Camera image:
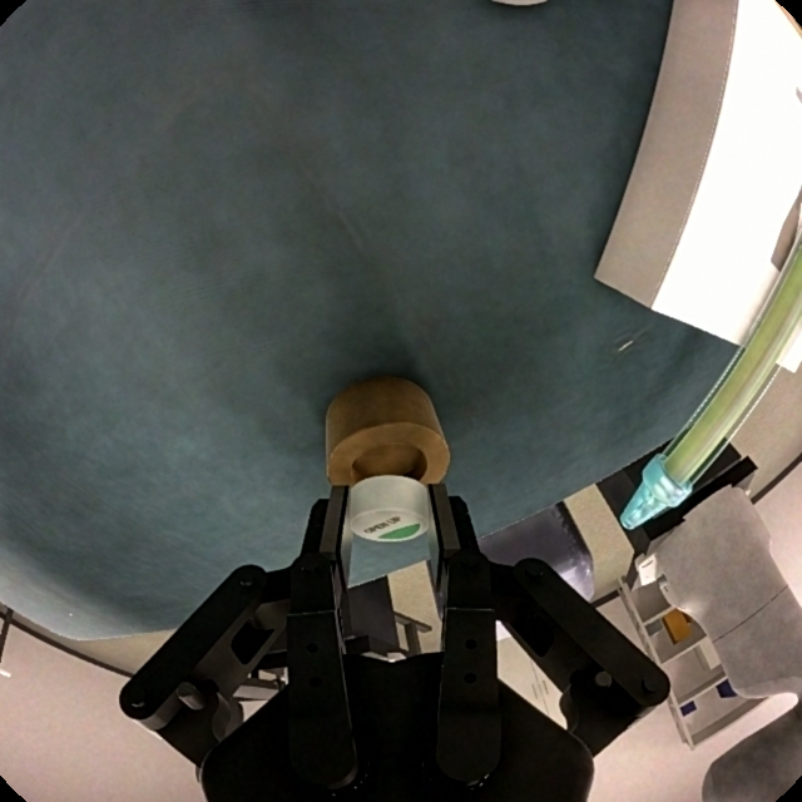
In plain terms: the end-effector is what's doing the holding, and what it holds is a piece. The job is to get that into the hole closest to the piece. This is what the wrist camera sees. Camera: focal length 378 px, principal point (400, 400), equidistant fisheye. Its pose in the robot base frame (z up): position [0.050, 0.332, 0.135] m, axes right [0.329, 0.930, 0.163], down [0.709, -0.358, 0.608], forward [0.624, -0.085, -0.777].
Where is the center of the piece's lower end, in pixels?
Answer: (389, 495)
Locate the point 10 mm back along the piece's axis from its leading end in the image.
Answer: (389, 518)
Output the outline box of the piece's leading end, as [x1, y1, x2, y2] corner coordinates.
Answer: [349, 475, 428, 512]
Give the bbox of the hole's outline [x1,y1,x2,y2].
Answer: [351, 442, 427, 494]
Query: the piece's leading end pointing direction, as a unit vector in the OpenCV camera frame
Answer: [-0.02, -0.73, 0.68]
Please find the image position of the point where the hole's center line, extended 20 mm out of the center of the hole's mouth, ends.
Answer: (397, 508)
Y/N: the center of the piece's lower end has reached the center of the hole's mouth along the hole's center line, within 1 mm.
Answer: no
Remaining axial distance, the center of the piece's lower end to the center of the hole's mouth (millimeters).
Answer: 12 mm
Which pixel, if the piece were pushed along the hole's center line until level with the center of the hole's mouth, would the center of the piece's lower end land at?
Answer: (384, 473)
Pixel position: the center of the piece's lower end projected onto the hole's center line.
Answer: (393, 492)
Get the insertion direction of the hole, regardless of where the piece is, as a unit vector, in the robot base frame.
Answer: [0.00, 0.00, -1.00]
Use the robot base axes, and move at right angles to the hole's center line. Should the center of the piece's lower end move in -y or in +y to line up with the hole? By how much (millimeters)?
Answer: 2 mm +y
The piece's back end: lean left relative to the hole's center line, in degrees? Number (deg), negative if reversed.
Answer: 9
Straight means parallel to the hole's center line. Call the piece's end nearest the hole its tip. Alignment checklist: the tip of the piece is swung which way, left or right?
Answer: right
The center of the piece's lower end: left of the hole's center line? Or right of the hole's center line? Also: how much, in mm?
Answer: 2 mm left
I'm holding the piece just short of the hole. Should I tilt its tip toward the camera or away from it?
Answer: Away from the camera.
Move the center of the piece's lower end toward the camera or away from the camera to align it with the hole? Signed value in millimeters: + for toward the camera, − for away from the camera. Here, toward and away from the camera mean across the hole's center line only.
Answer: 1
